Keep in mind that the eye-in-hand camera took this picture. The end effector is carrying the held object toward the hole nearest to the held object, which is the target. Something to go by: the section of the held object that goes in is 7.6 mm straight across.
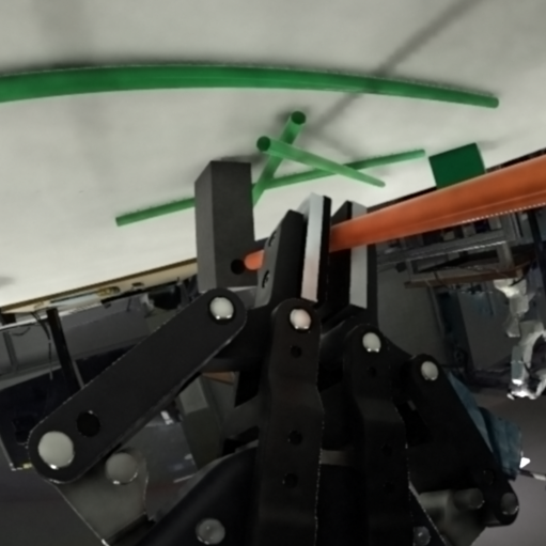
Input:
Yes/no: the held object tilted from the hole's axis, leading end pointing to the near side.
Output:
No
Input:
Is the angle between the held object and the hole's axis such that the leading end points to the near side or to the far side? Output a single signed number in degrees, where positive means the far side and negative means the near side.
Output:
5
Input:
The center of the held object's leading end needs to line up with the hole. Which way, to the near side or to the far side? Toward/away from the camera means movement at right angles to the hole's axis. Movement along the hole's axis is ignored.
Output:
Near side
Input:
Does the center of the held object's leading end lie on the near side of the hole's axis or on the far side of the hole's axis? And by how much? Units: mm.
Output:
Far side, 3.2 mm
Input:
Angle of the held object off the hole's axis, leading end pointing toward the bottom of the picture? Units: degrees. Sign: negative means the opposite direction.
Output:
-1
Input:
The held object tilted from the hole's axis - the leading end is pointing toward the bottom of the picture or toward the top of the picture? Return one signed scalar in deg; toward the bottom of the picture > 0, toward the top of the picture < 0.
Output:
-1
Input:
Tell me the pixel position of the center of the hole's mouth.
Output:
(237, 266)
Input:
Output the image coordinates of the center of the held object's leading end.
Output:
(252, 261)
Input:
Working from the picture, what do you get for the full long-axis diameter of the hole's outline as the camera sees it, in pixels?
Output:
16 px
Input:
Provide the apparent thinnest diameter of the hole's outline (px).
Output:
15 px
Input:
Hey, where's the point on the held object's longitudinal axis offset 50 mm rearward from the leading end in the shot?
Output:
(285, 252)
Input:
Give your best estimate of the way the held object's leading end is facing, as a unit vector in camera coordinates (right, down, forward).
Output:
[-0.43, 0.10, 0.90]
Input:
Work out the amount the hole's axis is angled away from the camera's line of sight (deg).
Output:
19°
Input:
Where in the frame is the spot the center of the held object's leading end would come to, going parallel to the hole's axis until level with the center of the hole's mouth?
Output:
(243, 265)
